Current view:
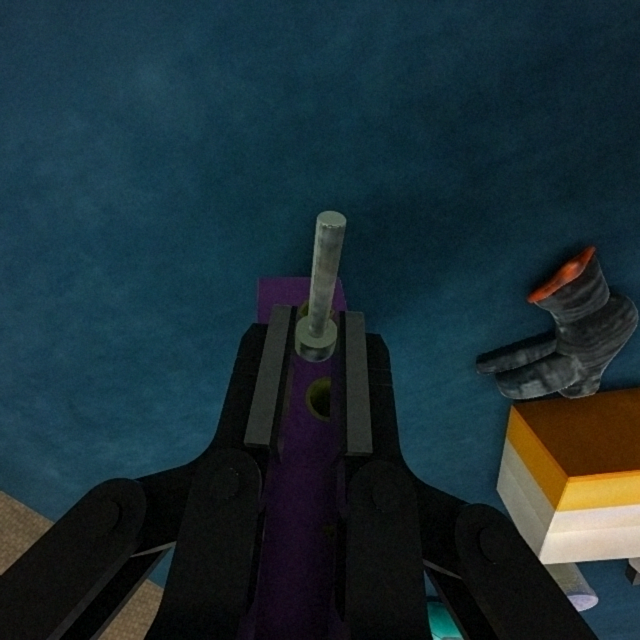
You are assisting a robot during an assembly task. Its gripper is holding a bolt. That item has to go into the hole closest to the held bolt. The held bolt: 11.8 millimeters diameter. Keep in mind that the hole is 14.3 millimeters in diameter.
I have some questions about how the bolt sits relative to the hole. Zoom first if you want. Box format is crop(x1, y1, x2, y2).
crop(90, 210, 380, 500)
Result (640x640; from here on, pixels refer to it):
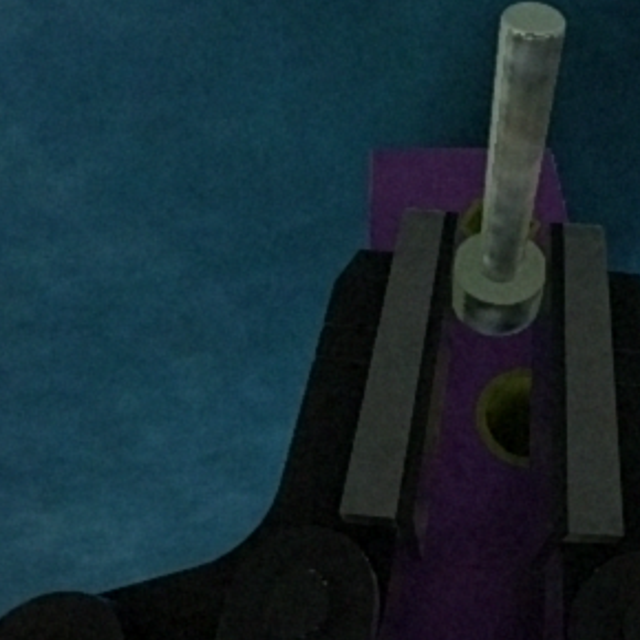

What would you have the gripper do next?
Move the bolt 8.3 mm right and 0.9 mm to the near side. Then push it straight in.

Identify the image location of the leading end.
(495, 299)

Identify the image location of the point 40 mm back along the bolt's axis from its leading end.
(531, 35)

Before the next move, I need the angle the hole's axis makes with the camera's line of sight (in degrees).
26°

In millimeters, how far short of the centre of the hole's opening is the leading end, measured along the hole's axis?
30.1 mm

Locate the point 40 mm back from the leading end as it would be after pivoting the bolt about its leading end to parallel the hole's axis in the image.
(532, 37)

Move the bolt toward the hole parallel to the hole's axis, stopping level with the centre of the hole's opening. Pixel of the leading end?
(481, 400)
